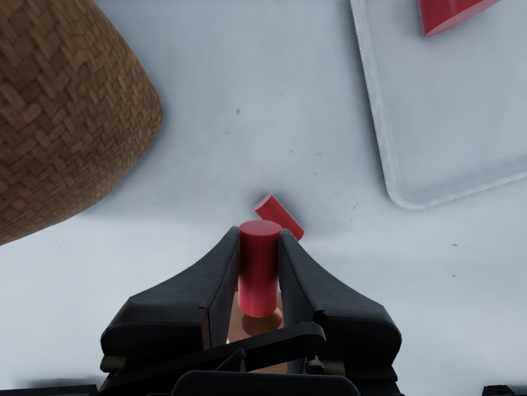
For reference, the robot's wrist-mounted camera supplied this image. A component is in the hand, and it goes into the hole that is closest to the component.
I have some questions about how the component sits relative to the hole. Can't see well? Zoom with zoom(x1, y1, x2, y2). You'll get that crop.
zoom(180, 180, 380, 380)
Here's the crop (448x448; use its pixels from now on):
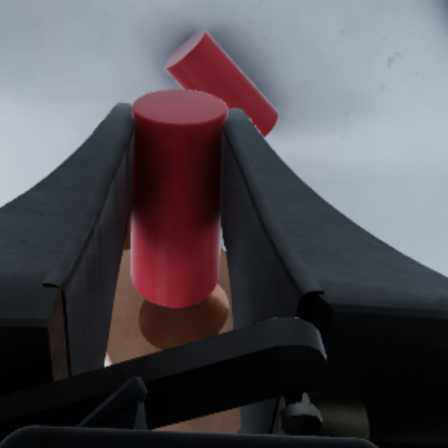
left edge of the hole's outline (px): (138, 322)
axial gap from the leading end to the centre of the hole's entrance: 14.1 mm
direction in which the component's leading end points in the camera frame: [-0.03, 0.97, 0.23]
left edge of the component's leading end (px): (131, 277)

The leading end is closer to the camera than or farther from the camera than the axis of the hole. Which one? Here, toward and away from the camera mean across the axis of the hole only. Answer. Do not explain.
closer

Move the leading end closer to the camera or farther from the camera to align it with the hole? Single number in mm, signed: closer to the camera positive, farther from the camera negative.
-1.7
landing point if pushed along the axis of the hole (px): (183, 315)
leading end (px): (175, 273)
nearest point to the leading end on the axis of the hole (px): (175, 268)
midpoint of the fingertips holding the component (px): (178, 137)
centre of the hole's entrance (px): (183, 309)
